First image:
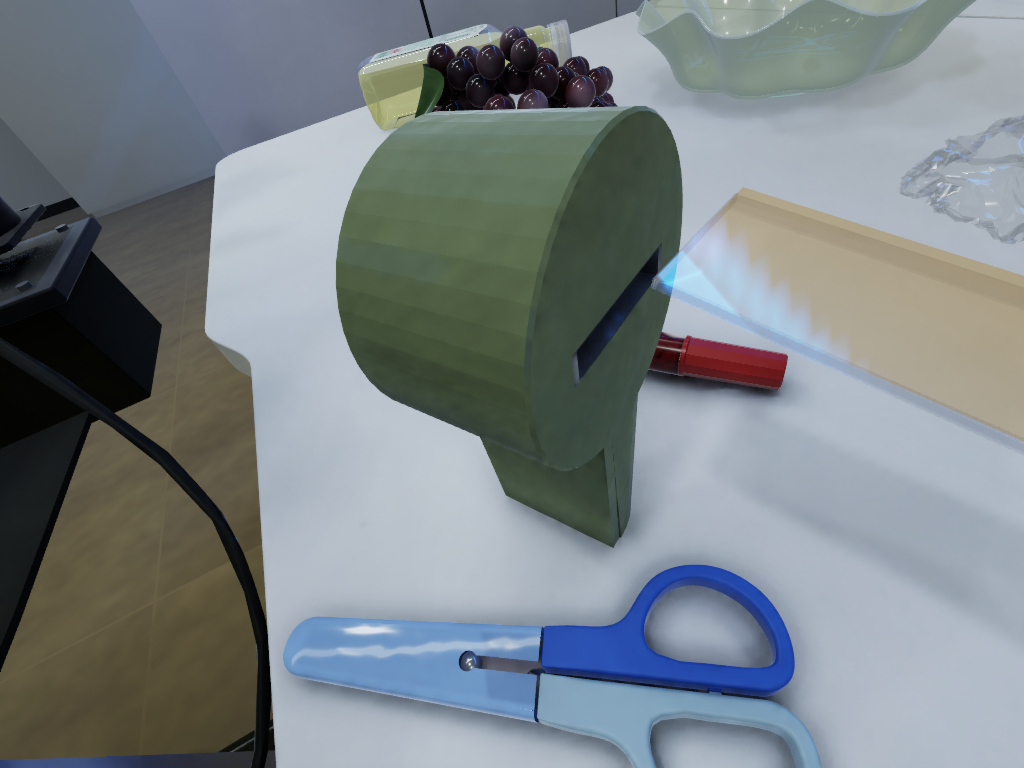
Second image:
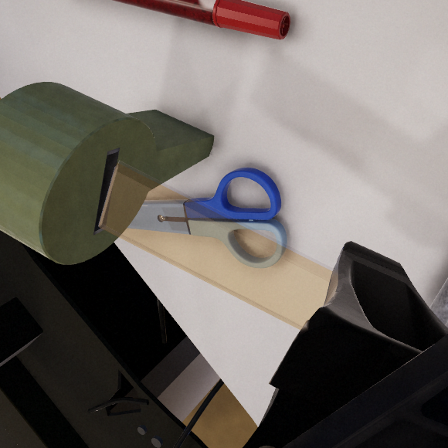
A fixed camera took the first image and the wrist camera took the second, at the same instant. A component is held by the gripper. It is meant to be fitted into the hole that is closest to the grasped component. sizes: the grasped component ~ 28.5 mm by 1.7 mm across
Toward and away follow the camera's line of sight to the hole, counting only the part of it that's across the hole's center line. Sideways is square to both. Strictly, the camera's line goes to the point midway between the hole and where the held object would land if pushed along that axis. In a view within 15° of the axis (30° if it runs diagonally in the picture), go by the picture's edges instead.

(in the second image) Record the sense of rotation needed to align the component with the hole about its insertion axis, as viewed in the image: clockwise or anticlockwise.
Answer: clockwise
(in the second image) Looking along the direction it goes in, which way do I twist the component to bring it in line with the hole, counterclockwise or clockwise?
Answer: Twist it 4° clockwise.
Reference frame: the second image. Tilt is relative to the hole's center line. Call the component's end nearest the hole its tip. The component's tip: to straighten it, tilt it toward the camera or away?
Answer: Away, by 13°.
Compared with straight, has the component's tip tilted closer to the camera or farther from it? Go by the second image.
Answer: Closer to the camera.
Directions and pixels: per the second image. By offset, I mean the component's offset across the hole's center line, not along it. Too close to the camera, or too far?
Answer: Too close.
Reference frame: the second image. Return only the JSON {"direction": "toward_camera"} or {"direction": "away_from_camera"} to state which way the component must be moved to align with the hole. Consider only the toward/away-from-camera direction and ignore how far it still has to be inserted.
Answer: {"direction": "away_from_camera"}
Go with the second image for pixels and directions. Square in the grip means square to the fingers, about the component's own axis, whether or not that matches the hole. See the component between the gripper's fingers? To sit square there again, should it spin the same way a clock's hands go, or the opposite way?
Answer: It should spin the same way as a clock's hands, by 4°.
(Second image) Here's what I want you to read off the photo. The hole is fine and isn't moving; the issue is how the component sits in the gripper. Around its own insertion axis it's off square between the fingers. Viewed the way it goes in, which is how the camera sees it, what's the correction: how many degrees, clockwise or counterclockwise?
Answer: 4 degrees clockwise
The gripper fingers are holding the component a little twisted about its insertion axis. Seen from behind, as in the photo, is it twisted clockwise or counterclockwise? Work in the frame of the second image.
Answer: Counterclockwise
